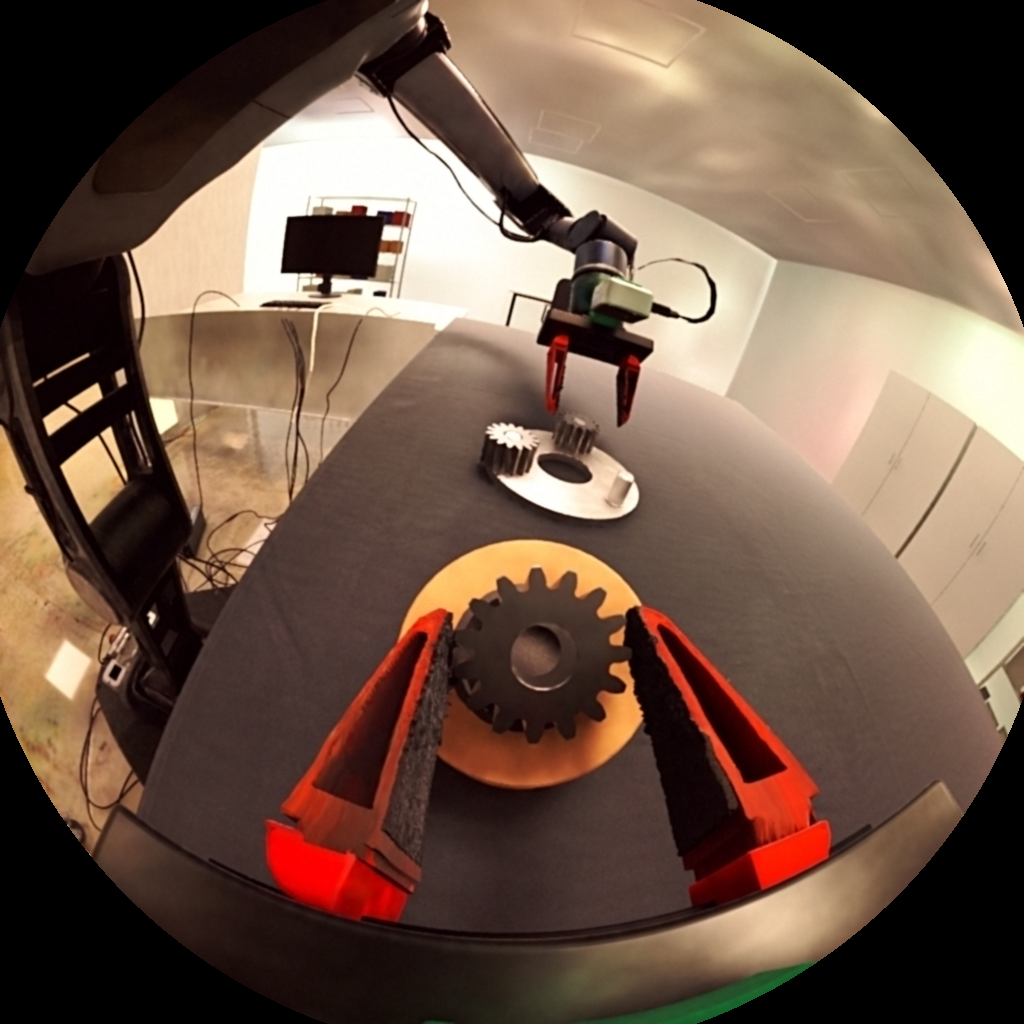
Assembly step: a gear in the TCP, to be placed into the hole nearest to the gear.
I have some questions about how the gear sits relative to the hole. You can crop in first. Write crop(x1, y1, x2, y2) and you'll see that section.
crop(390, 550, 670, 830)
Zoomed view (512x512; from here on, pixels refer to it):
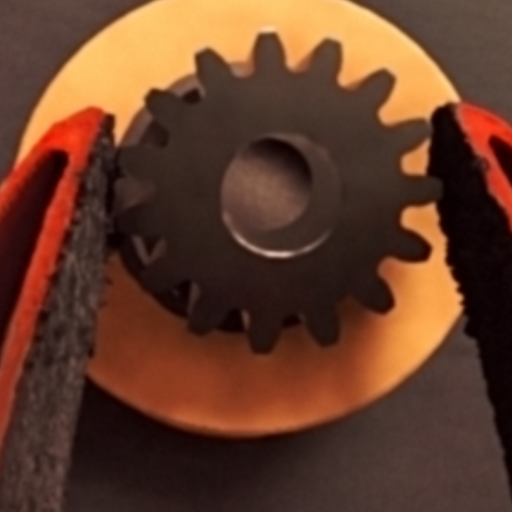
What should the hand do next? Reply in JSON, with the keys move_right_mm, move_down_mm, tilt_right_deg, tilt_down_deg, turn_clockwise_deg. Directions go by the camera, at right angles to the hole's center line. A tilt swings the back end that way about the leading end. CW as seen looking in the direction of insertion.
{"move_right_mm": -2.9, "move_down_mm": -1.0, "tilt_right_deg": -4, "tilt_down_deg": -18, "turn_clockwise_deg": 0}
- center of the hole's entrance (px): [247, 190]
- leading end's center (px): [265, 183]
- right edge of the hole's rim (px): [373, 185]
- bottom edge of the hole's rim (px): [249, 314]
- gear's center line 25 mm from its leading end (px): [282, 194]
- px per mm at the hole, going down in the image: 5.6
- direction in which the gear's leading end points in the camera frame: [-0.02, 0.31, 0.95]
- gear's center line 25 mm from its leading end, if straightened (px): [266, 134]
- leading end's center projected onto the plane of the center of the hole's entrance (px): [265, 195]
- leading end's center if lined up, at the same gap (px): [247, 178]
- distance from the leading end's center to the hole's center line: 3.1 mm
